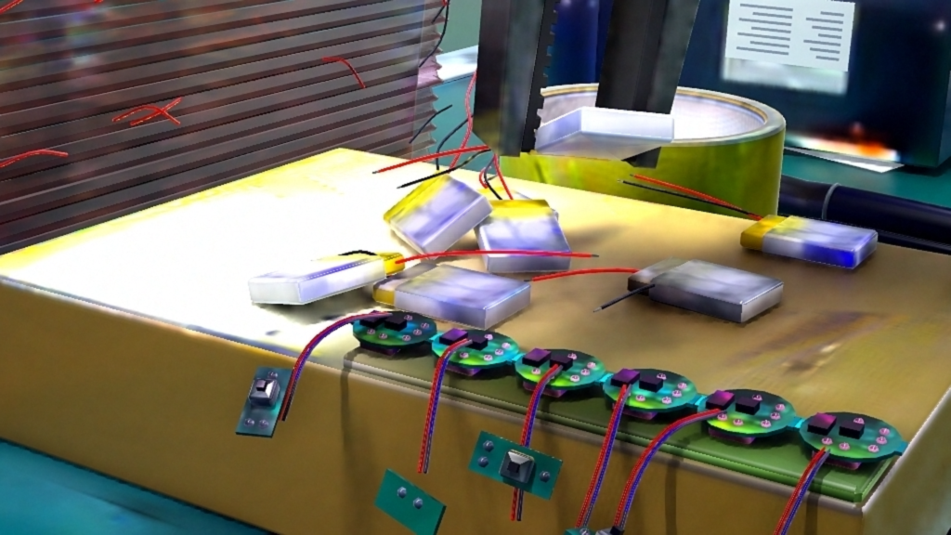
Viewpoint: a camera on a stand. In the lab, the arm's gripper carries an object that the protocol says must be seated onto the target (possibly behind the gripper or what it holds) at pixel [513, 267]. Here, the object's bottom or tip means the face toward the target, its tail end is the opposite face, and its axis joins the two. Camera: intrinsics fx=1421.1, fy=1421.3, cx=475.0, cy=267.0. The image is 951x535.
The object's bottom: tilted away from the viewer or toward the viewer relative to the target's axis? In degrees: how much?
24 degrees toward
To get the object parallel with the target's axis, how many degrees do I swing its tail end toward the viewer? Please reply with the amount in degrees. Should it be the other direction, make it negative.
24
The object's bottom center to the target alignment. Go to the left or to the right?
Right
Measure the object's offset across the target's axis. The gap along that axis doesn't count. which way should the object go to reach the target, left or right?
right
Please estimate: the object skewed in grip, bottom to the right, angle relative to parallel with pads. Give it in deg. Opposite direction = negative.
0
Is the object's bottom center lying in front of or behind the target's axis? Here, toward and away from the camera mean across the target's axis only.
In front
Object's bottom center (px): (499, 169)
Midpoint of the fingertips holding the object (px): (564, 135)
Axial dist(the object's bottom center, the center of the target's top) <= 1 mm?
No
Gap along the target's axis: 30.6 mm
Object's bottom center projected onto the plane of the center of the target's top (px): (494, 306)
